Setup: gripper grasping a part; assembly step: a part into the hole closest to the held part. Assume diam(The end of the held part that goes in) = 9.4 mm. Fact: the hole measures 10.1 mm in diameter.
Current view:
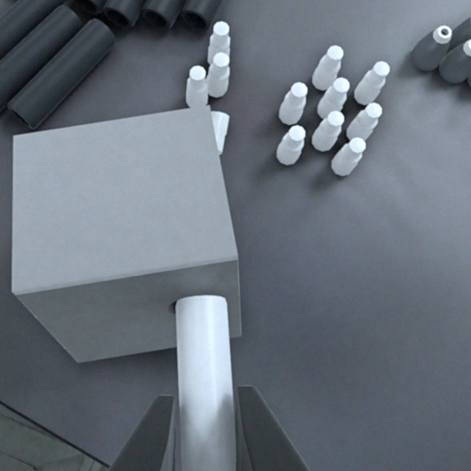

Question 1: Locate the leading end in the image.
[201, 300]
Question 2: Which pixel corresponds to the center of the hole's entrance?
[192, 305]
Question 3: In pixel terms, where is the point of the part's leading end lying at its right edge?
[226, 299]
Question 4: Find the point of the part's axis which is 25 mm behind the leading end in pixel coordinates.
[208, 444]
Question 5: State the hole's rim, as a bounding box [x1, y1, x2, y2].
[167, 295, 217, 314]
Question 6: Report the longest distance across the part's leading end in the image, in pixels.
51 px
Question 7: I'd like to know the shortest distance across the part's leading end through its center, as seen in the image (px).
10 px
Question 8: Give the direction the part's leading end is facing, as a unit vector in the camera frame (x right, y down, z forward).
[-0.05, -0.94, 0.35]
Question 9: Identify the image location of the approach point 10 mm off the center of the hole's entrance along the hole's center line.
[199, 354]
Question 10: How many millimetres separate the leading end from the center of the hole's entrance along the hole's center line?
2.6 mm
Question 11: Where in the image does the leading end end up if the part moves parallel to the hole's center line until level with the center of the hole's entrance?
[199, 287]
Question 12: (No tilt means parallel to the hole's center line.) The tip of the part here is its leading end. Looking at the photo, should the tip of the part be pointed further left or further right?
It should be pointed further left.
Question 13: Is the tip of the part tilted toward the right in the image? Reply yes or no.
yes
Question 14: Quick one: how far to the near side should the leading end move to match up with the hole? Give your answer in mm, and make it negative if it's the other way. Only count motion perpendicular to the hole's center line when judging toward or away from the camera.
-9.2
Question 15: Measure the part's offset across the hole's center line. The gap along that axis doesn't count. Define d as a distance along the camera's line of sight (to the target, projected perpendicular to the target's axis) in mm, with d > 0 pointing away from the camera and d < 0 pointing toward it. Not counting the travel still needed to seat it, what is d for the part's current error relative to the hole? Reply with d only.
-9.2
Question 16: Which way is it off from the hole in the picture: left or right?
Right
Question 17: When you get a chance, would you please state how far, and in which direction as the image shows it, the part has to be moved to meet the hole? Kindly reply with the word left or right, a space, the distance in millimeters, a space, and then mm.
left 1.8 mm
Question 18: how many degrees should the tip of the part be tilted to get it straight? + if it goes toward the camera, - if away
-9°
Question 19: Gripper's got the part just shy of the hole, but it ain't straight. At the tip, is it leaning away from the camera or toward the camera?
Toward
